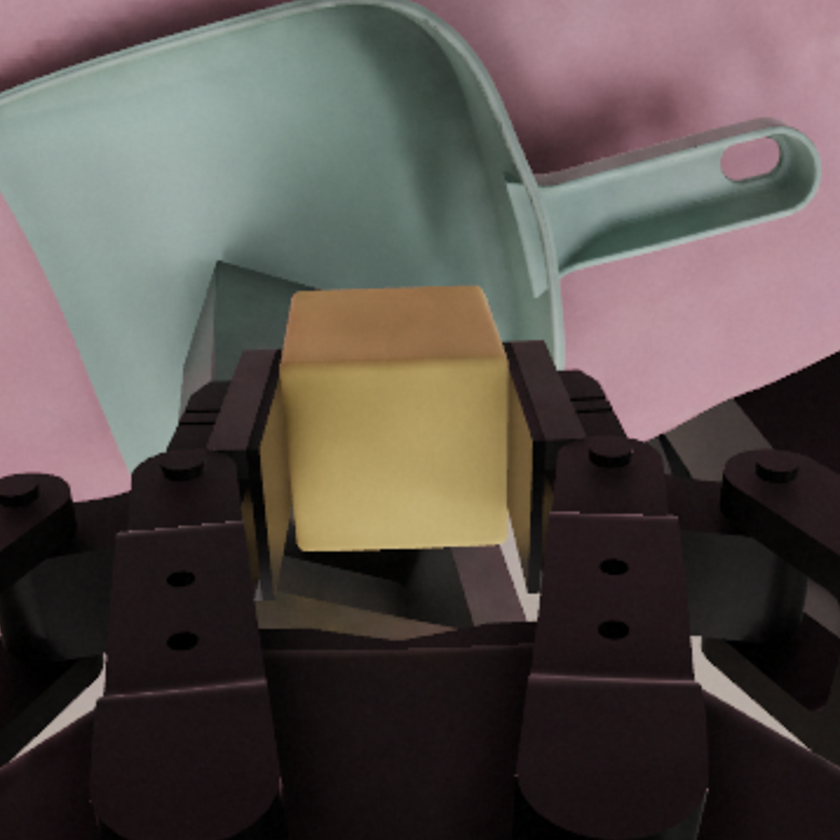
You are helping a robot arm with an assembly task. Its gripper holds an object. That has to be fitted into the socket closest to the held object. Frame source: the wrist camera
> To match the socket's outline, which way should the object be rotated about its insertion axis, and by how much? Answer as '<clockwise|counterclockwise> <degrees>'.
counterclockwise 7
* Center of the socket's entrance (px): (363, 544)
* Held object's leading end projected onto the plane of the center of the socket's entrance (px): (376, 550)
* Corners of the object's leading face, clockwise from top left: (307, 455), (485, 448), (509, 548), (296, 557)
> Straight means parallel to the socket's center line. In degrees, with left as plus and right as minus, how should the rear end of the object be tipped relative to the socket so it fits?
-22°
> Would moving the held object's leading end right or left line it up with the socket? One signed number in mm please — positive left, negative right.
2.4
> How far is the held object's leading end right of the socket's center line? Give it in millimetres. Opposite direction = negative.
2.4
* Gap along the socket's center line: 11.2 mm
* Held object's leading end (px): (399, 498)
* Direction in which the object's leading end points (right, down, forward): [0.05, 0.95, 0.32]
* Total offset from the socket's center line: 2.4 mm
